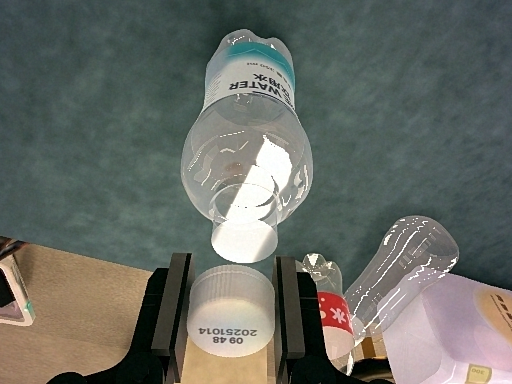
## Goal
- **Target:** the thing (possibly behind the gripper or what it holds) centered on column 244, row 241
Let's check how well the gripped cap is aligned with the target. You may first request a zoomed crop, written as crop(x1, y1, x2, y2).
crop(120, 180, 290, 350)
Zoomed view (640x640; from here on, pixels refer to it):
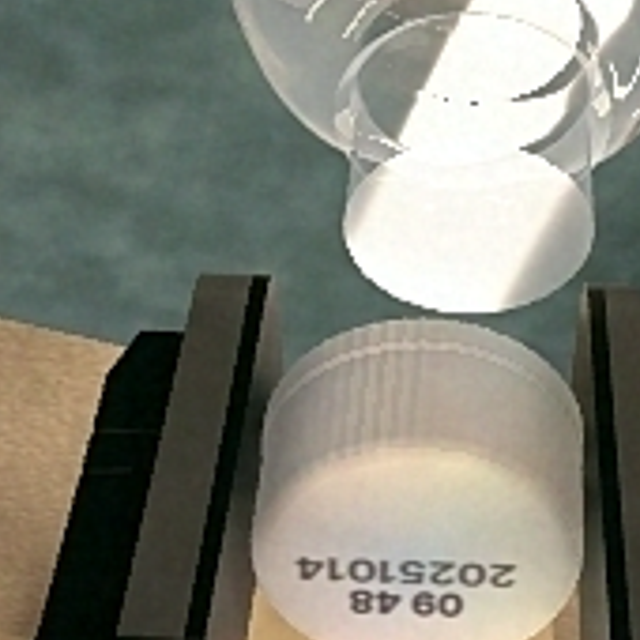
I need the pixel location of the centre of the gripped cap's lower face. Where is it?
(424, 439)
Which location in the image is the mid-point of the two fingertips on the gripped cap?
(425, 389)
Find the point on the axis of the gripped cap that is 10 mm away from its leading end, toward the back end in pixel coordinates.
(419, 522)
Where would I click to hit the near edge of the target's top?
(474, 140)
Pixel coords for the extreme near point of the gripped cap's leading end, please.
(429, 316)
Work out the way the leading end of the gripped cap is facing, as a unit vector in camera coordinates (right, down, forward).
[-0.01, -0.51, 0.86]
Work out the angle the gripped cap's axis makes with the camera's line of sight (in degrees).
46
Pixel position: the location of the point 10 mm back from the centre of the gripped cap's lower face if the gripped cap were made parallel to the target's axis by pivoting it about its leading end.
(419, 533)
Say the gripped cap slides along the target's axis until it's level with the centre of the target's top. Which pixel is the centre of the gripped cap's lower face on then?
(432, 300)
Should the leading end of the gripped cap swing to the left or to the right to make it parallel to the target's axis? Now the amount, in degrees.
0°
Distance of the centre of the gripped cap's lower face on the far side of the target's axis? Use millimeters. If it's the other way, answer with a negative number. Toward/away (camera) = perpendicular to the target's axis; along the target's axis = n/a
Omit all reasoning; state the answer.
11
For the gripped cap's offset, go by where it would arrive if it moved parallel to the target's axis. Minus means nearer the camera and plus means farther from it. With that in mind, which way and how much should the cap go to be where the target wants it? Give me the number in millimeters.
-11 mm
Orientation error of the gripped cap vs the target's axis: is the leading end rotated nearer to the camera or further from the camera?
further
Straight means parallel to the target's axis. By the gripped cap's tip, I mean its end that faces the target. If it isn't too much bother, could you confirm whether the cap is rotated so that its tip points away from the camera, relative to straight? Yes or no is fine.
Yes
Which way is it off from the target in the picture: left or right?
Left
